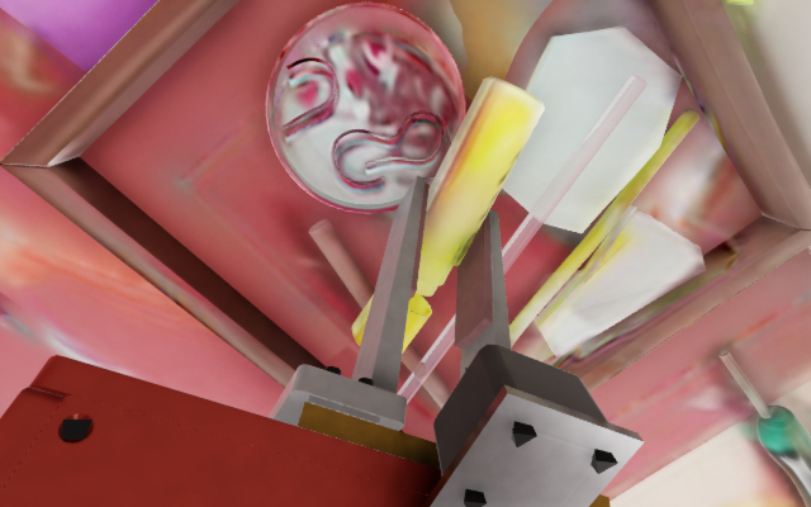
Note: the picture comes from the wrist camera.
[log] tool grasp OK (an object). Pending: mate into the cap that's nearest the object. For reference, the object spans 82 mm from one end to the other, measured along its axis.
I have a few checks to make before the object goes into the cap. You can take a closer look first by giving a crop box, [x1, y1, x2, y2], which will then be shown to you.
[300, 90, 580, 370]
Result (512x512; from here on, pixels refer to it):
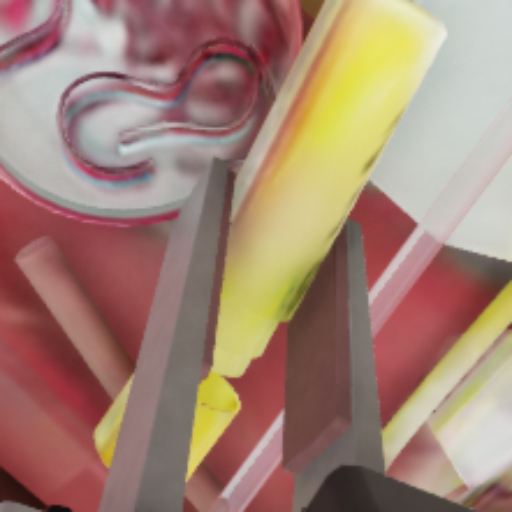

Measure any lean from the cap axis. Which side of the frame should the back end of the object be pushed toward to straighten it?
Right

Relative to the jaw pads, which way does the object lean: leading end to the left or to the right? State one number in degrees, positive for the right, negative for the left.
0

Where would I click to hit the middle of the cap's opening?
(195, 378)

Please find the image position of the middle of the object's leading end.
(209, 355)

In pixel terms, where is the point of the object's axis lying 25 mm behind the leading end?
(260, 257)

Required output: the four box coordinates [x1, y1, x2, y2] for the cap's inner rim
[155, 348, 233, 409]

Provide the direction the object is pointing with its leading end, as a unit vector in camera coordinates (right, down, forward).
[-0.43, 0.86, 0.29]

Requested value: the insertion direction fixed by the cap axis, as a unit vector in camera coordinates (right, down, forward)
[-0.54, 0.79, 0.29]

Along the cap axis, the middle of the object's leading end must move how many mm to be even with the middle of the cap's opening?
6.5 mm

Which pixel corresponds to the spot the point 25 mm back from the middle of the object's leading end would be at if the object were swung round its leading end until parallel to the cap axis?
(273, 265)

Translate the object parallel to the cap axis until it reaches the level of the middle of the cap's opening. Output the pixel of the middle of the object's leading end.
(193, 377)
